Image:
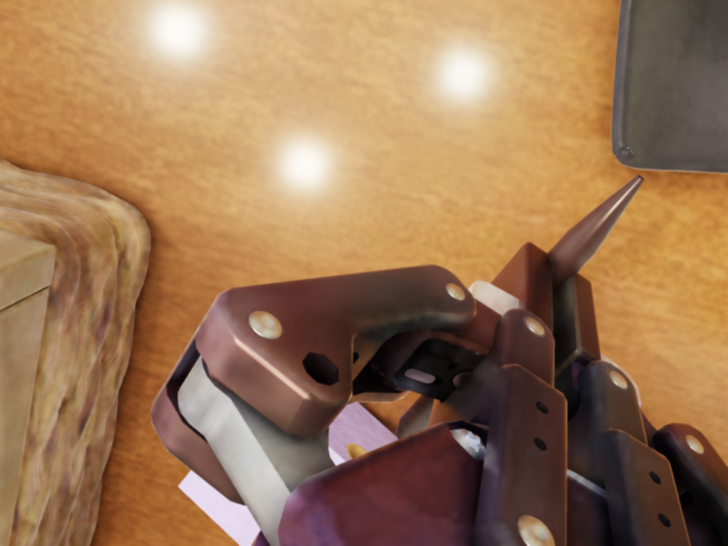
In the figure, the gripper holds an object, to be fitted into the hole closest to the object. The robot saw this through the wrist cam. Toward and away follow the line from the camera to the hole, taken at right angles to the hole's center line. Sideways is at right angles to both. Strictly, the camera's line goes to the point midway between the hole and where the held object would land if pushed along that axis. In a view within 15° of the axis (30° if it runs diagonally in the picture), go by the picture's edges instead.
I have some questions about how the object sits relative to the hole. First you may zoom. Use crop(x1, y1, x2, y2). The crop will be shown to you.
crop(300, 376, 470, 546)
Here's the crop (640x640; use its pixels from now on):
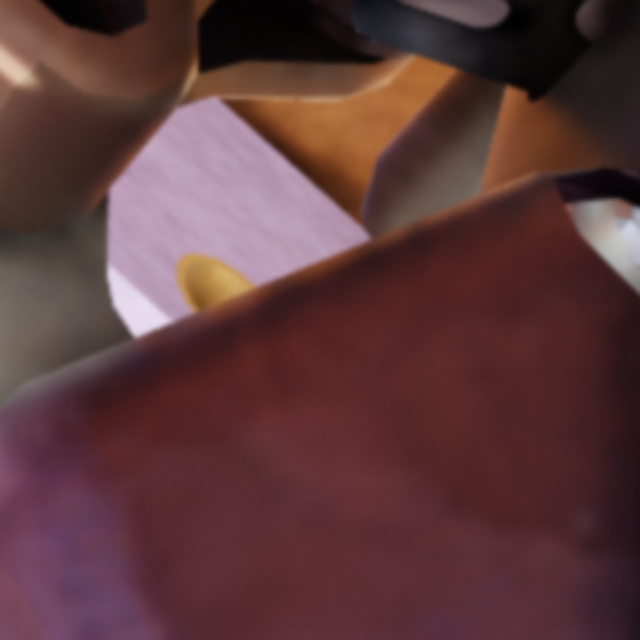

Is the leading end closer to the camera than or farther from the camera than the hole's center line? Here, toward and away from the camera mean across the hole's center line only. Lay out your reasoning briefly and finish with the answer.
Leading end at (388, 227), hole at (230, 305)
Gap along the axis ≈ 16.9 mm
Pushed straight in, it lands at (259, 371)
Its miss has a component of 27.5 px closer to the camera
Scale that way ≈ 5.72 px/mm
Offset = 27.5 / 5.72 = 4.8 mm
Answer: Closer

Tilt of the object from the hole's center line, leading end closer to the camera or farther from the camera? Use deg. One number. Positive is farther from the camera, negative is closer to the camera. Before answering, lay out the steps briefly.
If it were straight, the object would be seen about 66° from end-on
It's seen about 51° from end-on
Its back end leans 66 - 51 = 15° closer to the camera, so its leading end points farther from the camera
Answer: +15

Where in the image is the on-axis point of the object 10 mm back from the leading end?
(457, 151)

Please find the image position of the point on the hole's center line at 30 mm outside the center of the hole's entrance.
(457, 49)

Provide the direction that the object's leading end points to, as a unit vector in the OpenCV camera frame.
[-0.51, 0.69, 0.52]

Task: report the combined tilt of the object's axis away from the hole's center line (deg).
15
